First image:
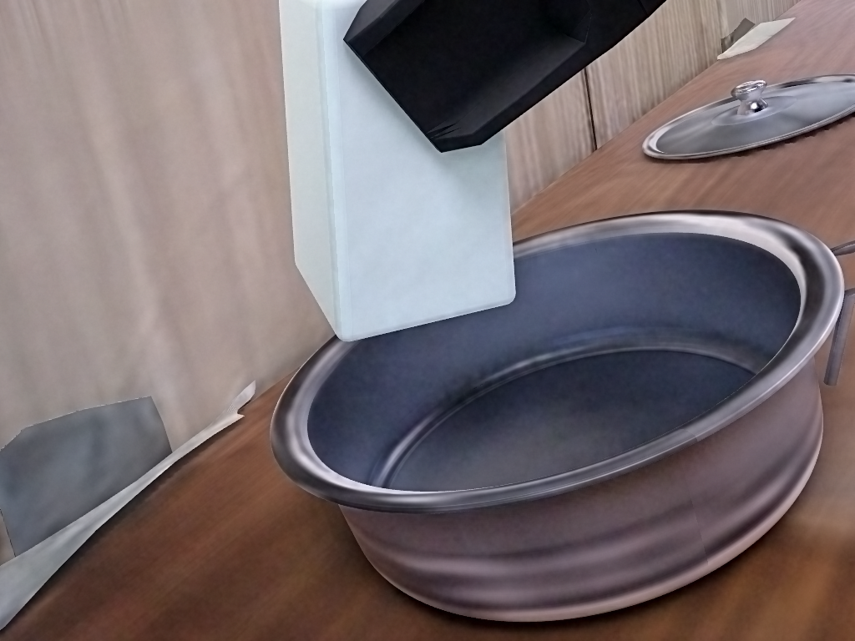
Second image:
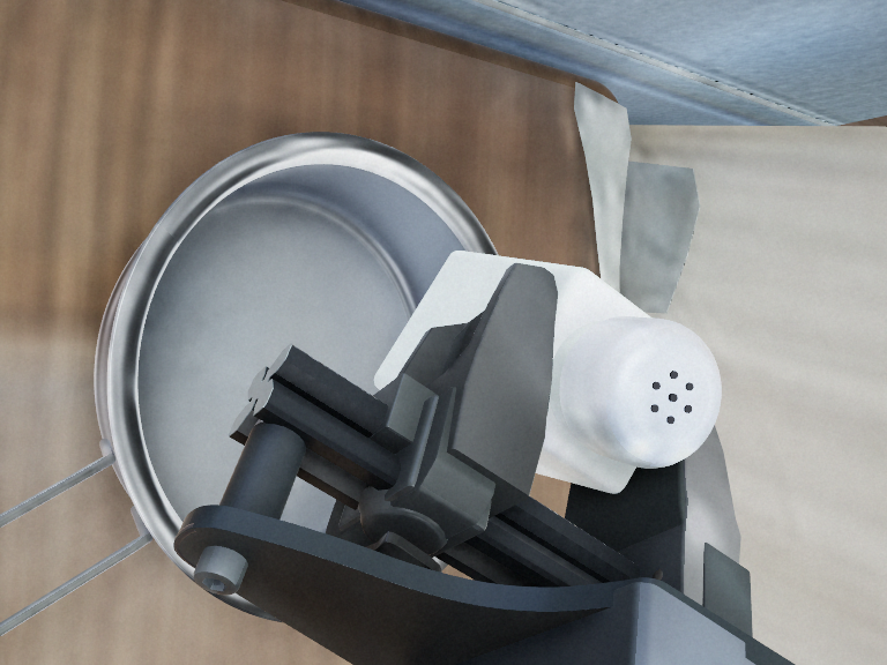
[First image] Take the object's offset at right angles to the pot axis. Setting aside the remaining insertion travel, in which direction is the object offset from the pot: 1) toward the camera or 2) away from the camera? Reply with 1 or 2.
2

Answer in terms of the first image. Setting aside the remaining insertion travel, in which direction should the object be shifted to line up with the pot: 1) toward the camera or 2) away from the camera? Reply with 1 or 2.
1

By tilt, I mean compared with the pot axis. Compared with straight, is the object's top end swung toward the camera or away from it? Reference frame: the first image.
The top end is swung toward the camera.

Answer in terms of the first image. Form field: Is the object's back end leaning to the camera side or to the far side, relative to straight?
The back end leans 10° to the camera side.

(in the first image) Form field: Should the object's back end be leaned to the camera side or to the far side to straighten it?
The back end should be leaned 10° to the far side.

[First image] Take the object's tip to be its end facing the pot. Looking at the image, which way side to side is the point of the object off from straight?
Left

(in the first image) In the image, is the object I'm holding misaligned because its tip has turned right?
No

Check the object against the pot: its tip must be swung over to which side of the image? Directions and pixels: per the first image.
Right

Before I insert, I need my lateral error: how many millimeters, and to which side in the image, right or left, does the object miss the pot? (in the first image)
20 mm, left

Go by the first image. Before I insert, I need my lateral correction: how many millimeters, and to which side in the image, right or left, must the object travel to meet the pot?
20 mm, right

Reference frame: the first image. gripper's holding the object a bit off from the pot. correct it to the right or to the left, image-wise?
to the right
